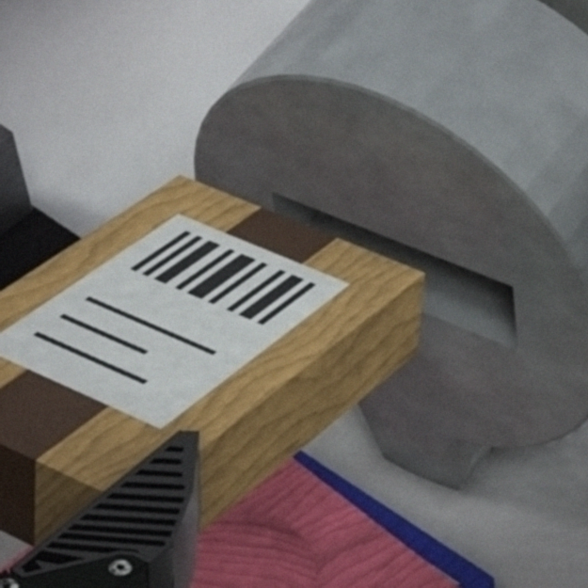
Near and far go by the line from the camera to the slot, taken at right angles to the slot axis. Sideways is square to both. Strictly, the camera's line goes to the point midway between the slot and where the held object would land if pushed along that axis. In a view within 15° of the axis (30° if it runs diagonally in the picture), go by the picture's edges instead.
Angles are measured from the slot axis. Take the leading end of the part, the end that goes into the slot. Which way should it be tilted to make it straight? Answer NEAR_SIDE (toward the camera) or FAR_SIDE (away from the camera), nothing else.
NEAR_SIDE
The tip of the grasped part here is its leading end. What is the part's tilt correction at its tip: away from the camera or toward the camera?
The tip needs 15° toward the camera.
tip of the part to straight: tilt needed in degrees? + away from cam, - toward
-15°
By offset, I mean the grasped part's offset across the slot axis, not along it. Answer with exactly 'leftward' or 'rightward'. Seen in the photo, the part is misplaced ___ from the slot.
leftward
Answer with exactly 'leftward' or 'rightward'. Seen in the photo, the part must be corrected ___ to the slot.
rightward
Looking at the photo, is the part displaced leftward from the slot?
Yes
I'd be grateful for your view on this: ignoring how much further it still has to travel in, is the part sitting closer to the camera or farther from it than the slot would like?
closer
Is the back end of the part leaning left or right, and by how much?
Left, 9°
